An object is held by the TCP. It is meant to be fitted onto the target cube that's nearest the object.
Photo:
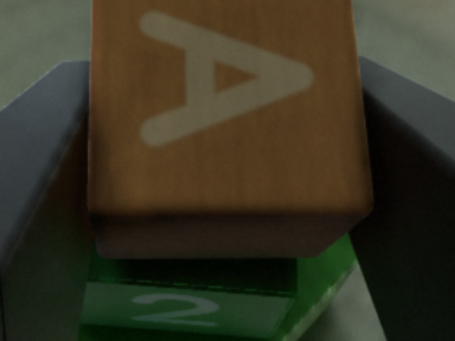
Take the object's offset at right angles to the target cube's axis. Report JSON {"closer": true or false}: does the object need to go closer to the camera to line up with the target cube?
{"closer": true}

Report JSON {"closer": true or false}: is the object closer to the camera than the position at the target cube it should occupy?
{"closer": false}

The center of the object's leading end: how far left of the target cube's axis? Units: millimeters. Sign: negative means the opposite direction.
-2

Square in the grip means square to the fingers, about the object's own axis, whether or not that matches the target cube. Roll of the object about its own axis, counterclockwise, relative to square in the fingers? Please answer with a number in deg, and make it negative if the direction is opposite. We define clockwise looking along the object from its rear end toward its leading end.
-1

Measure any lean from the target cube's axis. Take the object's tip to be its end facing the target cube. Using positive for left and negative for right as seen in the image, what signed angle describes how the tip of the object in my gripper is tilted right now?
2°

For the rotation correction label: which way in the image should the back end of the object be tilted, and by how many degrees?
Left, 2°

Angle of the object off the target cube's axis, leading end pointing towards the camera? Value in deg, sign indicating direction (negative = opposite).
-6

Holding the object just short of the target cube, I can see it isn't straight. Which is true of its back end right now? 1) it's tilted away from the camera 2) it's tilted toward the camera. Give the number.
2

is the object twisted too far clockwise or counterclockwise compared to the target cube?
counterclockwise
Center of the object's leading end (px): (206, 149)
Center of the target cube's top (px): (184, 174)
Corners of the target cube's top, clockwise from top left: (84, 65), (297, 80), (298, 299), (56, 280)
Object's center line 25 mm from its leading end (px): (223, 89)
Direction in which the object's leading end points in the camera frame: [-0.03, 0.41, 0.91]
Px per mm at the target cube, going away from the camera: 7.0
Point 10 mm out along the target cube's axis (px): (187, 147)
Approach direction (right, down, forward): [-0.01, 0.51, 0.86]
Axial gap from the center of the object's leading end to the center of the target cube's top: 3 mm
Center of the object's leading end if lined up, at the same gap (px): (185, 167)
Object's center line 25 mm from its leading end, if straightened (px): (218, 66)
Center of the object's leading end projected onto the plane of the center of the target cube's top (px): (205, 156)
